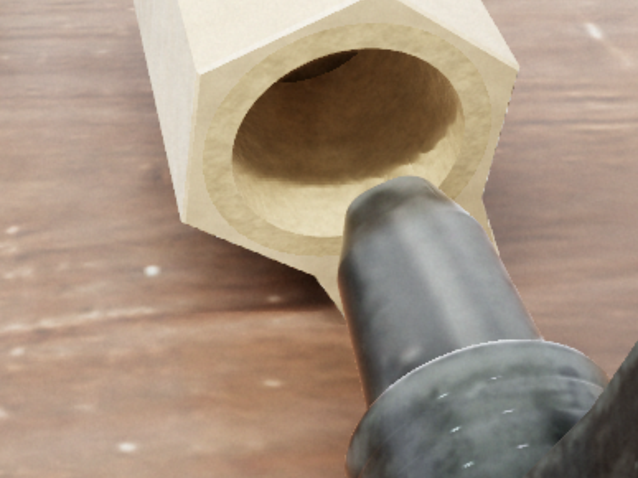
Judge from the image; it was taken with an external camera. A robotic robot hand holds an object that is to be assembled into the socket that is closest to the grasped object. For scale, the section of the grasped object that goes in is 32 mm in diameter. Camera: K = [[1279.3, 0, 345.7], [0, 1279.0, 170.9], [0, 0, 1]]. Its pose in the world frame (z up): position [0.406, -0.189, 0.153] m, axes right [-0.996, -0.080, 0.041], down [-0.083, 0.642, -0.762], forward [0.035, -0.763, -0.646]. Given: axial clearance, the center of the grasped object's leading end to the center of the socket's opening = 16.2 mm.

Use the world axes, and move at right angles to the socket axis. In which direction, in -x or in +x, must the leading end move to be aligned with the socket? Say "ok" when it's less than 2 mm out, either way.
+x
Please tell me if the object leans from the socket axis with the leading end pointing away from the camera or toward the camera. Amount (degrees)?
toward, 1°
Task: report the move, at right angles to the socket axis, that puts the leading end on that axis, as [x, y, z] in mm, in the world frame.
[2.4, 0.8, -0.1]
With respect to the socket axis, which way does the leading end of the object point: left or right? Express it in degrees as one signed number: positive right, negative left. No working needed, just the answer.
+1
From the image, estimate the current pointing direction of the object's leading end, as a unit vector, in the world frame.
[0.31, -0.95, 0.01]
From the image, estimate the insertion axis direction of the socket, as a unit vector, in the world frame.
[0.32, -0.95, 0.00]
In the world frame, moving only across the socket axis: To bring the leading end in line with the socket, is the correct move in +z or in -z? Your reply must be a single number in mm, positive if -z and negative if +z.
0
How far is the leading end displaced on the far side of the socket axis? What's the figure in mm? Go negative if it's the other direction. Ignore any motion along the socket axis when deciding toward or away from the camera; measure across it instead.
+1
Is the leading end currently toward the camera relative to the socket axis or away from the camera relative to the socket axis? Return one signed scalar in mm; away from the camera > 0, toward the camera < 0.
+1
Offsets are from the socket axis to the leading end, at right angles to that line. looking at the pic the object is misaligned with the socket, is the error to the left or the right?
to the right
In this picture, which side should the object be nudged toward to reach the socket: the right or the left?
It should be nudged toward the left.
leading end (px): (397, 219)
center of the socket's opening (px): (350, 147)
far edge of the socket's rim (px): (381, 225)
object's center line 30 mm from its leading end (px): (464, 393)
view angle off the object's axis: 46°
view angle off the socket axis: 42°
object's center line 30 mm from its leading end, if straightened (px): (466, 390)
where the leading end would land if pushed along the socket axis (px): (367, 145)
